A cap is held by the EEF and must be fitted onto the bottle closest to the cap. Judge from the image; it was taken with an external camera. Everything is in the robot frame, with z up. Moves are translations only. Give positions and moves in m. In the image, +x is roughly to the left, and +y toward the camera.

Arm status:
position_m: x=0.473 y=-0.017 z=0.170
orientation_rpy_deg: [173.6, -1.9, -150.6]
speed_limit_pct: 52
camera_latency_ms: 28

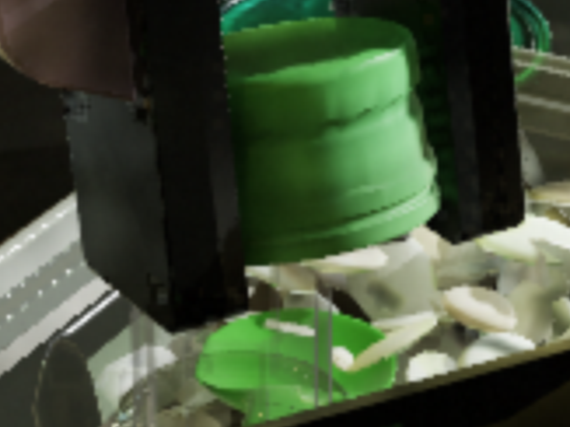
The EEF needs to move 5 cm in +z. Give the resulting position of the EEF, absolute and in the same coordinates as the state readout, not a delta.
x=0.473 y=-0.017 z=0.220
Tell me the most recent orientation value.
[173.6, -1.9, -150.6]
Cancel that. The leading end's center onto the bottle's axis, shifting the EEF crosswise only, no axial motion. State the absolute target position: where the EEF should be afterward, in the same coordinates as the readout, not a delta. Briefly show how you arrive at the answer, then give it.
Now at x=0.473 y=-0.017 z=0.170
Move by x=0.008 y=-0.002 z=0.000
x: 0.473 + 0.008 = 0.481
y: -0.017 - 0.002 = -0.019
z: 0.170 + 0.000 = 0.170
=> x=0.481 y=-0.019 z=0.170
